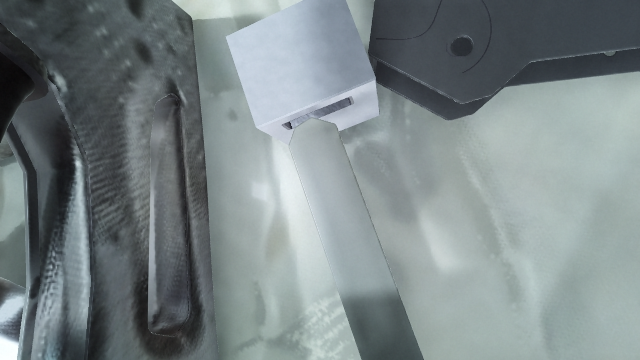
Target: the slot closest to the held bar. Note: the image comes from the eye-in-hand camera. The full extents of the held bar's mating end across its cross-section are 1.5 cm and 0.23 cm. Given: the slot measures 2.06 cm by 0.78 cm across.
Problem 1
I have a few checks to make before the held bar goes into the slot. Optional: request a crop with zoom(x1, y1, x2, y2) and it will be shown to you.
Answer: zoom(200, 60, 430, 290)
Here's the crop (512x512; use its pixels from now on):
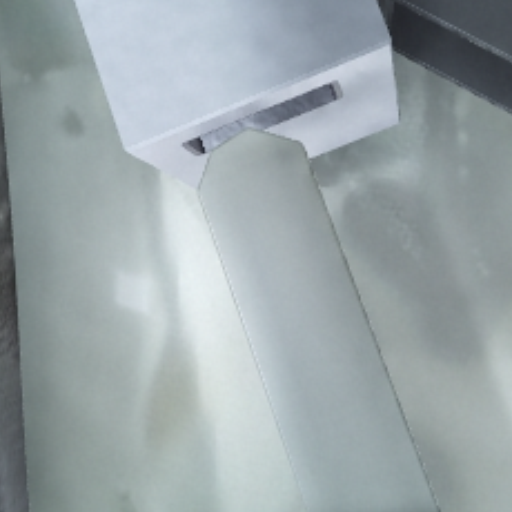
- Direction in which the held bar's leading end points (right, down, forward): [-0.32, -0.93, 0.15]

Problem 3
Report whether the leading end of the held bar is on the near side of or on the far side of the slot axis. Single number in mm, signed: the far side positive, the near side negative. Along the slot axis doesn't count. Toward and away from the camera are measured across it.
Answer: -4

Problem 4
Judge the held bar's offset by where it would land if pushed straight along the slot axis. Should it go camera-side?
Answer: No.

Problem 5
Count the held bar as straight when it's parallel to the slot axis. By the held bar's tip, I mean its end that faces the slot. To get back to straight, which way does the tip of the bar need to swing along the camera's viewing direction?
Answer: Toward the camera

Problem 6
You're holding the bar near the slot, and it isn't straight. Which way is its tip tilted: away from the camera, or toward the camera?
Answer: away
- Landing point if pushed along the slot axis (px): (231,122)
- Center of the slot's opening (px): (263,120)
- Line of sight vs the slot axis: 73°
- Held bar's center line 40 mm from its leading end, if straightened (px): (341,431)

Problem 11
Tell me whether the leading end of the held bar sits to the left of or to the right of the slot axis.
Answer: Left

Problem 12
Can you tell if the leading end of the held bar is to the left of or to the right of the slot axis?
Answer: Left
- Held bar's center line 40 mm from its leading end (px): (340,432)
